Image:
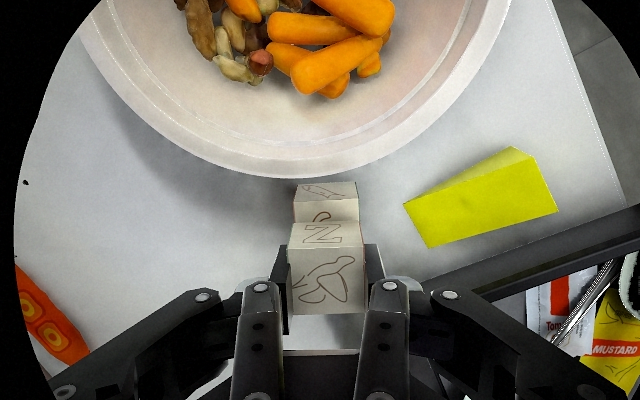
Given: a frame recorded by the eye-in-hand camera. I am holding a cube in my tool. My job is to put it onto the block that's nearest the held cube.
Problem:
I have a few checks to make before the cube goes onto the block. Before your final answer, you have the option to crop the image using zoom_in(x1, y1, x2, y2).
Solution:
zoom_in(220, 170, 400, 350)
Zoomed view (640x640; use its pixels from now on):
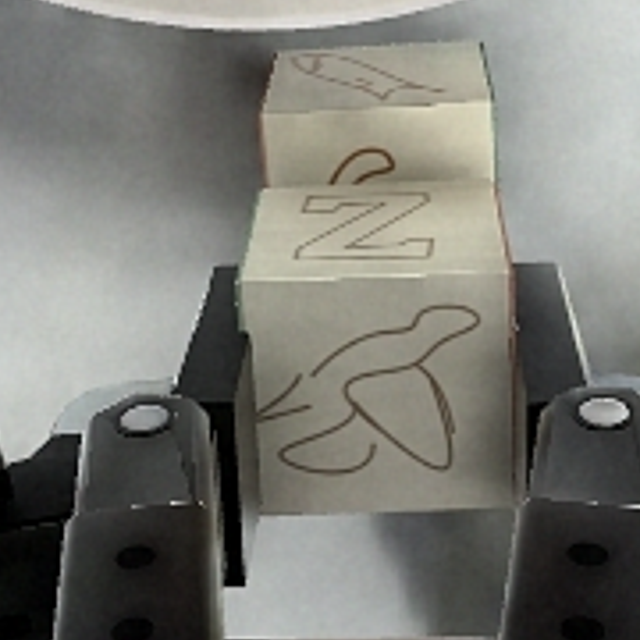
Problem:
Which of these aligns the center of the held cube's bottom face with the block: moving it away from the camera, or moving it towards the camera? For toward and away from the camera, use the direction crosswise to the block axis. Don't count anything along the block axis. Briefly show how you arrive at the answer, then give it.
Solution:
Leading end at [382, 288], block at [383, 215]
Gap along the axis ≈ 2.7 mm
Pushed straight on, it lands at [382, 280]
Its miss has a component of 65.1 px away from the camera
Scale that way ≈ 7.04 px/mm
Offset = 65.1 / 7.04 = 9.2 mm
So: Towards
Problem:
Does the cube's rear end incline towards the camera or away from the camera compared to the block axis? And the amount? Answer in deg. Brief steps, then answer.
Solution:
If it were straight, the cube would be seen about 25° from end-on
It's seen about 24° from end-on
Its rear end leans 25 - 24 = 1° towards the camera, so its leading end points away from the camera
So: Towards, 1°
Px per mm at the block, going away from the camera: 7.1
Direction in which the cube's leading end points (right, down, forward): [0.02, -0.30, 0.95]
